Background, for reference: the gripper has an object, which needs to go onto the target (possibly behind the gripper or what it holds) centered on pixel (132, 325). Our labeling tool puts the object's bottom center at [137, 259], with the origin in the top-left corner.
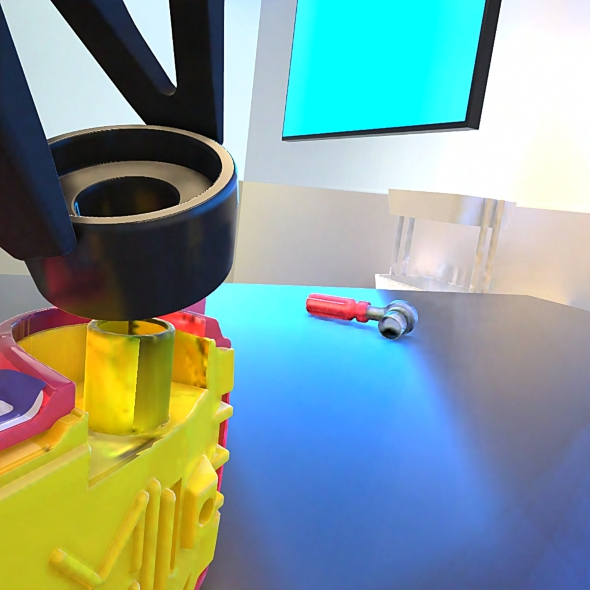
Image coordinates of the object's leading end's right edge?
[233, 252]
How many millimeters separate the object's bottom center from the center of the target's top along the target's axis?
16.0 mm
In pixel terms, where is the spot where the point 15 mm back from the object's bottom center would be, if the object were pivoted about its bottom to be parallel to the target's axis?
[141, 193]
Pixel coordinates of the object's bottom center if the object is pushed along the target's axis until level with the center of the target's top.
[133, 326]
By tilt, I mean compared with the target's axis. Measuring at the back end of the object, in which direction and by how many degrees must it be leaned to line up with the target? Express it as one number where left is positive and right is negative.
-11°
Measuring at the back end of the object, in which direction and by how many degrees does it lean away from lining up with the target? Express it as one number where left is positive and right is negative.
+11°
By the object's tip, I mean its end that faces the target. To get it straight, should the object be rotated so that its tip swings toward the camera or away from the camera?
Toward the camera
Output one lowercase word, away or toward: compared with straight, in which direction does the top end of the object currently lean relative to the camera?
toward
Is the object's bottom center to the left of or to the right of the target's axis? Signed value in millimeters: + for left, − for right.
-0.2
